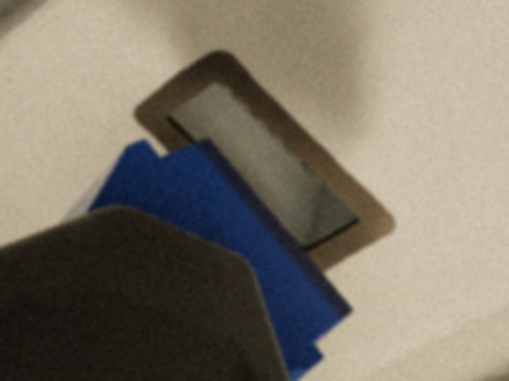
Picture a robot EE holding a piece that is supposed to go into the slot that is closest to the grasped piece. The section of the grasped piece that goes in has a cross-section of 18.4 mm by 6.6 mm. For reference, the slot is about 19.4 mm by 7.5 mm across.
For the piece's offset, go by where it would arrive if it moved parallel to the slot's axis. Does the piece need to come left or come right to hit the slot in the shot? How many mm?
Left, 1.2 mm
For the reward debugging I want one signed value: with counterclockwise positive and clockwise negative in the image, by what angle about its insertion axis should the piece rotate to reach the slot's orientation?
-11°
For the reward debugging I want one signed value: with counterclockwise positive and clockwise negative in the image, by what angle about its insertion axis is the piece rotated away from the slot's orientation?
11°
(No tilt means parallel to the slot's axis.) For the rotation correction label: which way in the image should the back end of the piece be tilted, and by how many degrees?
Right, 22°
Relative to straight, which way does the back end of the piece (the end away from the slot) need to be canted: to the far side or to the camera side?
Far side
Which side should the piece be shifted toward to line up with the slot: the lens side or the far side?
the far side
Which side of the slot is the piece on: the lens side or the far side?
the lens side
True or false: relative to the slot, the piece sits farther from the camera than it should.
False
